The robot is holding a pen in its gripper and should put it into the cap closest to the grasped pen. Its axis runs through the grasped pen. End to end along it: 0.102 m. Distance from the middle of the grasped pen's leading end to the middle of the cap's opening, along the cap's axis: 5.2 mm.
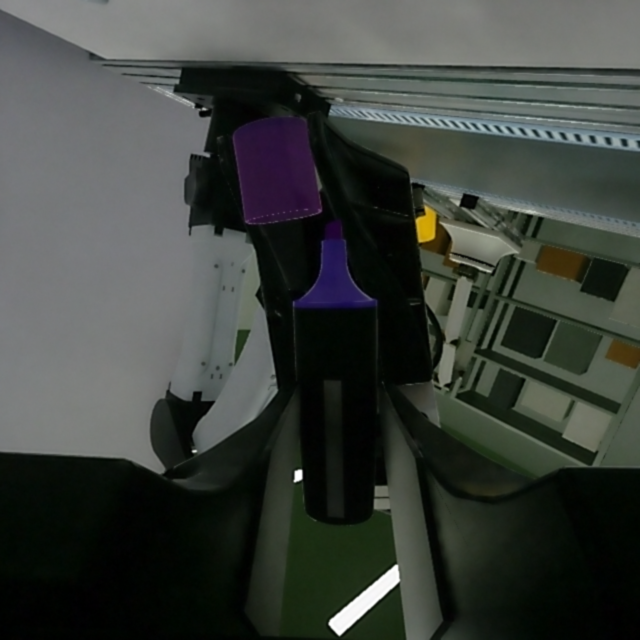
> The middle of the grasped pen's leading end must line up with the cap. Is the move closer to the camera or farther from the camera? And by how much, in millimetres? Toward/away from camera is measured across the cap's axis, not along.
Farther, 11.8 mm
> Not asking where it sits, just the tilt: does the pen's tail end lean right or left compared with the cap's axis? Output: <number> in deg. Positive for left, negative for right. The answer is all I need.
+7.1
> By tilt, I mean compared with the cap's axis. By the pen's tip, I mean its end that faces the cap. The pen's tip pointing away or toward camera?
toward
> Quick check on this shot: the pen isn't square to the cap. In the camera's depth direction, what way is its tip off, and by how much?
Toward the camera, 3.0°
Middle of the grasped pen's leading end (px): [333, 219]
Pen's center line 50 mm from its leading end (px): [336, 372]
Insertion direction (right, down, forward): [-0.15, -0.99, -0.07]
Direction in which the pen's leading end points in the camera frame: [-0.02, -0.99, -0.12]
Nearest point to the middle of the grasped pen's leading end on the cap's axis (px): [286, 231]
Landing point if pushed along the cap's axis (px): [331, 203]
